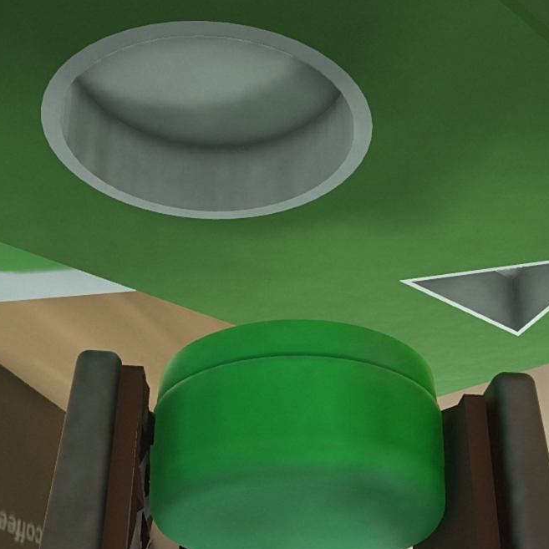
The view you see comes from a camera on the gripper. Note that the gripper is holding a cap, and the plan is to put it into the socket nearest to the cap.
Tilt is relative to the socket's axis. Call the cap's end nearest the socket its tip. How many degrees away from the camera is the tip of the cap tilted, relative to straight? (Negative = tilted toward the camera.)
8°

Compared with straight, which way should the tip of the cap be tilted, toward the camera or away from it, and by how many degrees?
Toward the camera, 8°

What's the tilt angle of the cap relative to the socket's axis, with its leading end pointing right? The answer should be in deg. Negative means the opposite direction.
1

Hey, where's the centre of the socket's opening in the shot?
x=208, y=136

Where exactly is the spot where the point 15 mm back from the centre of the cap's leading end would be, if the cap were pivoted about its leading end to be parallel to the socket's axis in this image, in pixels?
x=298, y=531

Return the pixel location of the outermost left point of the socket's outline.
x=62, y=134

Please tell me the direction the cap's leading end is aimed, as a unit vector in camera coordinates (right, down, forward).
[0.00, -0.88, 0.48]

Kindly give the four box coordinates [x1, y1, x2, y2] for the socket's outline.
[59, 35, 353, 211]

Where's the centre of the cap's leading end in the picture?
x=296, y=391

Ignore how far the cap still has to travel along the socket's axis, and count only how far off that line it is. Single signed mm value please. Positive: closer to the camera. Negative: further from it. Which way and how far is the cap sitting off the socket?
-10

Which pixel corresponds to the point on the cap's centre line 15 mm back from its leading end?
x=297, y=526

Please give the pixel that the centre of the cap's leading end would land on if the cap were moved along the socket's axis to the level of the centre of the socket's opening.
x=294, y=186

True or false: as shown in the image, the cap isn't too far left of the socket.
True

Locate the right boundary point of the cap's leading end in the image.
x=432, y=394
